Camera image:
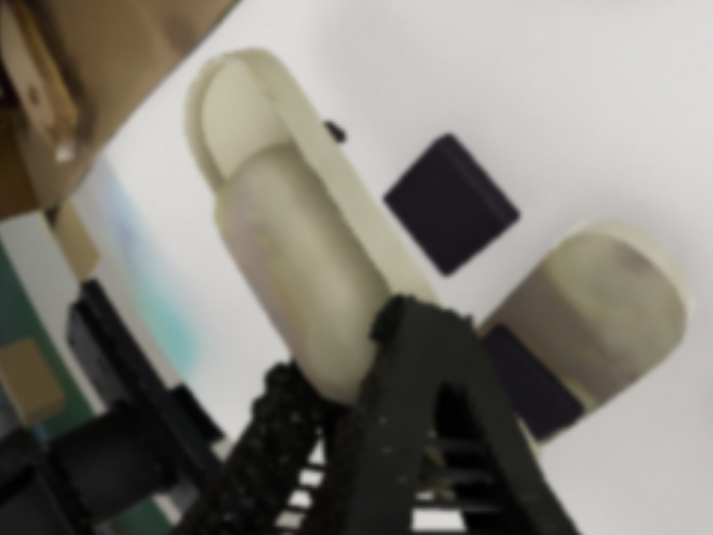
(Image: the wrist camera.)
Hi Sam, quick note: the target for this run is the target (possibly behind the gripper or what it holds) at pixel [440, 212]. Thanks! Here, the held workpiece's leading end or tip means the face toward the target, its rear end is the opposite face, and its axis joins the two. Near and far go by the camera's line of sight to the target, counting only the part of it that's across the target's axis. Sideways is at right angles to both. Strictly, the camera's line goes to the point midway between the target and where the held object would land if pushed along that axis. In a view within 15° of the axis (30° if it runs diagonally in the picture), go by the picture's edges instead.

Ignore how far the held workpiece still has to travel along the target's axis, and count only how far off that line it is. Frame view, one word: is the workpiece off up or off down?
down
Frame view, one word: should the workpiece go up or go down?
up
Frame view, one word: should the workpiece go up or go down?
up
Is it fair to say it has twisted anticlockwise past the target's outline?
No
